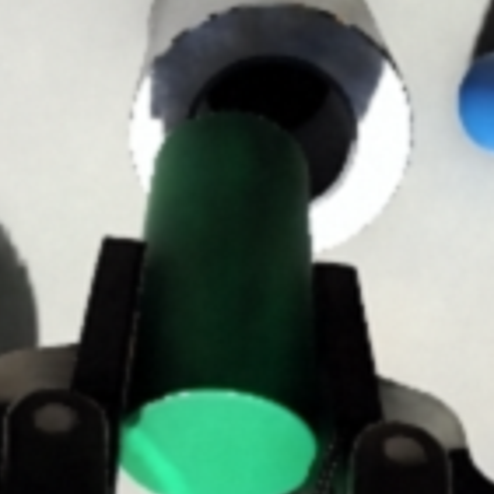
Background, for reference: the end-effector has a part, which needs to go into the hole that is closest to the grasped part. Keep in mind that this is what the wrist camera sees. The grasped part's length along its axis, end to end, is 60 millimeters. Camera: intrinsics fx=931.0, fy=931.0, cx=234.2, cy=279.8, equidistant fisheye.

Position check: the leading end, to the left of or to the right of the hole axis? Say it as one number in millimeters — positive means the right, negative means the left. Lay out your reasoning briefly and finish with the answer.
Leading end at (230, 176), hole at (271, 140)
Gap along the axis ≈ 5.7 mm
Pushed straight in, it lands at (230, 162)
Its miss has a component of 42.4 px to the left
Scale that way ≈ 5.38 px/mm
Offset = 42.4 / 5.38 = 7.9 mm
Answer: -7.9
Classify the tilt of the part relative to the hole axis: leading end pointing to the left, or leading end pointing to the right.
right
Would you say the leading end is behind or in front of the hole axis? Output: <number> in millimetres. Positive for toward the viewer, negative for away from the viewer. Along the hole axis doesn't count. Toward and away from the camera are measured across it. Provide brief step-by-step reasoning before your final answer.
Leading end at (230, 176), hole at (271, 140)
Gap along the axis ≈ 5.7 mm
Pushed straight in, it lands at (230, 162)
Its miss has a component of 20.6 px away from the viewer
Scale that way ≈ 4.84 px/mm
Offset = 20.6 / 4.84 = 4.3 mm
Answer: -4.3
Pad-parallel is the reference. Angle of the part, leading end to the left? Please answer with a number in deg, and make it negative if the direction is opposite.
-1
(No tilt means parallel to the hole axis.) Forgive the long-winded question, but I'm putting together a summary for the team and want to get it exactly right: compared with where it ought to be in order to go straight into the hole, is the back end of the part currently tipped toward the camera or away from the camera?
Away
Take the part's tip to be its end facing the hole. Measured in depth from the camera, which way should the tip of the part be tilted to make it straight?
Away from the camera
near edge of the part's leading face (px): (225, 109)
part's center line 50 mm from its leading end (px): (217, 392)
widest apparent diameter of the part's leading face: 156 px
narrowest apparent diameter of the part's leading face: 126 px
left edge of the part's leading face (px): (150, 177)
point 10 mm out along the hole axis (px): (274, 164)
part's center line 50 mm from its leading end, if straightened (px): (229, 342)
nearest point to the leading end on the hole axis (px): (273, 153)
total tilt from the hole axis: 11°
